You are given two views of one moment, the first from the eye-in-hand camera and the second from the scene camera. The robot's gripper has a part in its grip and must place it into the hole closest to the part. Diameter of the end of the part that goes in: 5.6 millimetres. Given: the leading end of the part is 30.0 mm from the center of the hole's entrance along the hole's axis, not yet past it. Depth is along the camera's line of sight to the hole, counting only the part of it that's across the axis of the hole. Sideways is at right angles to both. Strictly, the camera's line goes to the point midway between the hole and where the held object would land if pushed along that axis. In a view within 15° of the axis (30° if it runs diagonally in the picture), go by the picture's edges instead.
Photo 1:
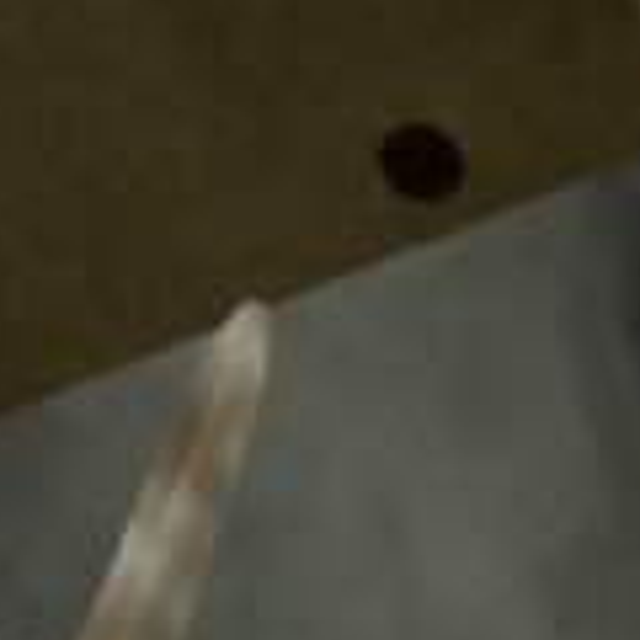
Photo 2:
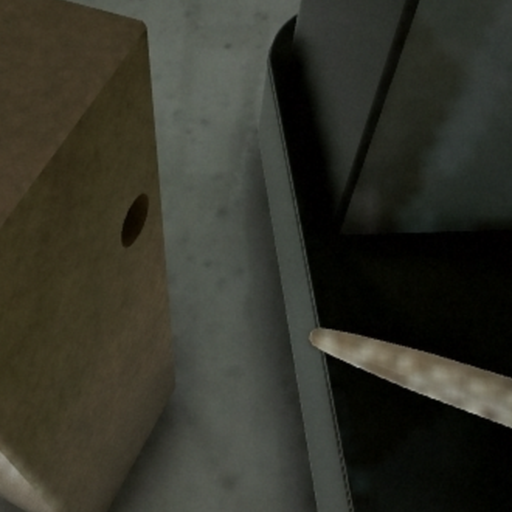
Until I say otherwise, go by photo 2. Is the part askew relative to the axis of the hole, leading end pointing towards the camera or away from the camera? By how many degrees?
19° away
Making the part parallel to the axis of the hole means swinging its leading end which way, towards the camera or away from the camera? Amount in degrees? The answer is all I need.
19° towards
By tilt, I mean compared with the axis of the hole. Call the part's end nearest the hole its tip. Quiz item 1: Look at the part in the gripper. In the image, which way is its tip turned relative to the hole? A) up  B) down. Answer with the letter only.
B
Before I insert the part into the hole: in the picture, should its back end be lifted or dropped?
Dropped
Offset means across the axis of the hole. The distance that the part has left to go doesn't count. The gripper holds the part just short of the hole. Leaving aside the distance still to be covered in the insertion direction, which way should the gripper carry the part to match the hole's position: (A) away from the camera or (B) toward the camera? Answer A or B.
B
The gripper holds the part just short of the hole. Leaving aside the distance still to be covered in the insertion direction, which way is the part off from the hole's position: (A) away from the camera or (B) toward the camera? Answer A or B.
A
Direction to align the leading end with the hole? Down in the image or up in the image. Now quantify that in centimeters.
0.60 cm up
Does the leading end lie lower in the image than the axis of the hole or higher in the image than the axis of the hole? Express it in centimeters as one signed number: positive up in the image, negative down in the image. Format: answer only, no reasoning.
-0.60
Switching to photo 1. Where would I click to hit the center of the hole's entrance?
[420, 163]
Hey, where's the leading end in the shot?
[254, 313]
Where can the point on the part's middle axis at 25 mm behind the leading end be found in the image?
[216, 414]
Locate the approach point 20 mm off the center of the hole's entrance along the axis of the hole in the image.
[360, 268]
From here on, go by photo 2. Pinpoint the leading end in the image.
[312, 335]
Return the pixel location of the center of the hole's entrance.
[135, 220]
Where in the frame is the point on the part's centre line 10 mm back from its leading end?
[381, 358]
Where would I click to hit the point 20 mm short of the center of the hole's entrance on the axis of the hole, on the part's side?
[259, 268]
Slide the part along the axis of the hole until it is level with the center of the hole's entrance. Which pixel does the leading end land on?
[127, 259]
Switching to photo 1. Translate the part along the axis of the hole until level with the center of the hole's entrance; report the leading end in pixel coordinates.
[355, 151]
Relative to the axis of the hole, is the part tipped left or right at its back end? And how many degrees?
4° right
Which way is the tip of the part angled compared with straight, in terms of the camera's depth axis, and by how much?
Away from the camera, 19°
